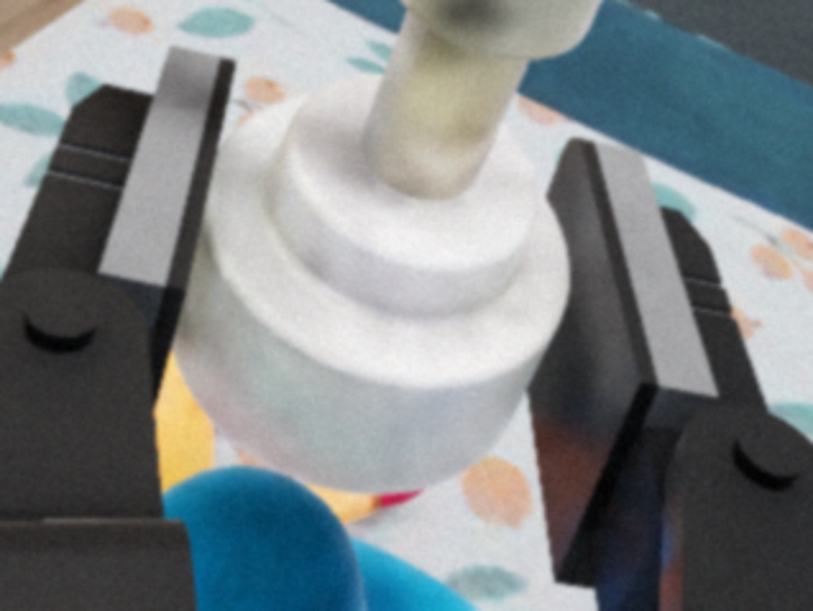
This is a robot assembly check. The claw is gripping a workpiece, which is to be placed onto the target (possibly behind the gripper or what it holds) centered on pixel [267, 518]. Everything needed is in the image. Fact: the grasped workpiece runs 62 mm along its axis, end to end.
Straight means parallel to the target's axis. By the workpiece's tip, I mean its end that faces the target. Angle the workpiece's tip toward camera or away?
toward
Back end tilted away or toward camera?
toward
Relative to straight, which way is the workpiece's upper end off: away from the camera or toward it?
Its upper end is off toward the camera.
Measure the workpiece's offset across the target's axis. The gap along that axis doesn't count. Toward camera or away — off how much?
4 mm toward the camera.
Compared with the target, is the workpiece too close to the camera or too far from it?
Too close
